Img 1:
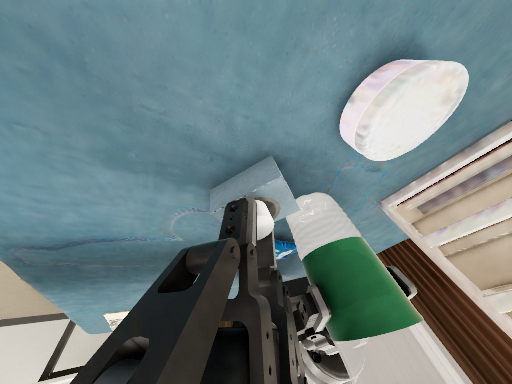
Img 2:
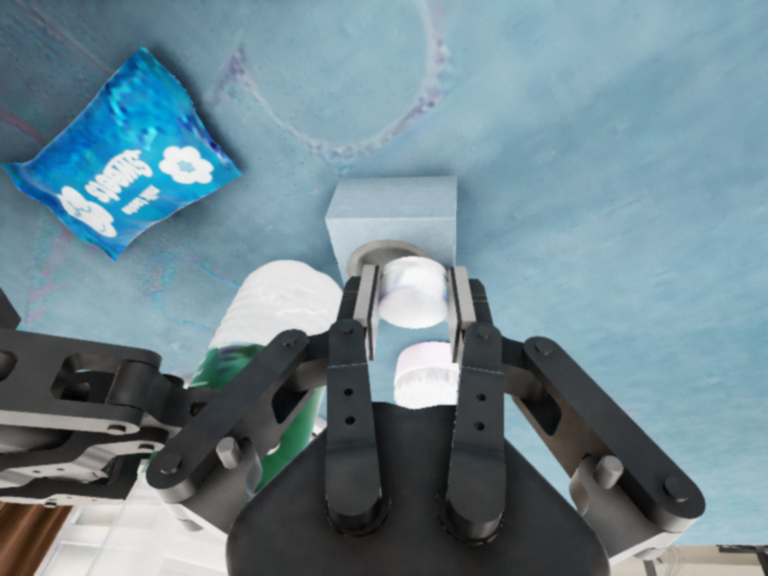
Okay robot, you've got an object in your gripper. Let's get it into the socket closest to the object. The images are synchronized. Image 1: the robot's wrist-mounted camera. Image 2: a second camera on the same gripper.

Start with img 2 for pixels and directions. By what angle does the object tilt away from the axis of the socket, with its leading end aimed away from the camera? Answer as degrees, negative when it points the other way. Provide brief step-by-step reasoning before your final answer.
Leading end at (414, 276)
10 mm back along its center line: (413, 294)
If it were straight, that would be at (411, 293)
The difference has a component of 1.2 px farther from the camera
At about 1.52 px/mm, that's 1.2 / 1.52 = 0.8 mm
Its tail end leans asin(0.8 / 10) = 5° that way, so its leading end points closer to the camera
So: -5

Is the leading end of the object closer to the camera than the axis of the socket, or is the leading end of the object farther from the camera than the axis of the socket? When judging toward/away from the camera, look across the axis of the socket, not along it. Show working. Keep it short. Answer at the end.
Img 2: leading end at (414, 276), socket at (393, 274)
Img 1: leading end at (250, 212), socket at (258, 213)
Let g be the gap along the axis, d the offset away from img 2's camera, and s the offset to the right in img 2
s ≈ 9.5 mm
In img 2 it looks -0.8 mm out along the axis: 0.73 g + 0.68 d - 0.02 s = -0.8
In img 1 it looks -5.9 mm across the axis (right is positive): 0.99 d - 0.15 s = -5.9
Solving: g = 3.4 mm, d = -4.5 mm
So: Closer

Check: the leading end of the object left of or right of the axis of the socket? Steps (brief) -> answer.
Leading end at (414, 276), socket at (393, 274)
Gap along the axis ≈ 3.5 mm
Pushed straight in, it lands at (414, 270)
Its miss has a component of 20.7 px right
Scale that way ≈ 2.19 px/mm
Offset = 20.7 / 2.19 = 9.5 mm
So: Right
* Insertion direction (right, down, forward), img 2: [0.14, -0.74, 0.66]
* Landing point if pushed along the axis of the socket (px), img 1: (250, 209)

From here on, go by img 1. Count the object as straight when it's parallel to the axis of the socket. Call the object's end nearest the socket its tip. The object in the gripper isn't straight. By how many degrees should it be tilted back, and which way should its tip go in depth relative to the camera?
5°, tip toward the camera

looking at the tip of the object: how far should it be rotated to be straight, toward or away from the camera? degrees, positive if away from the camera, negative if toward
-5°
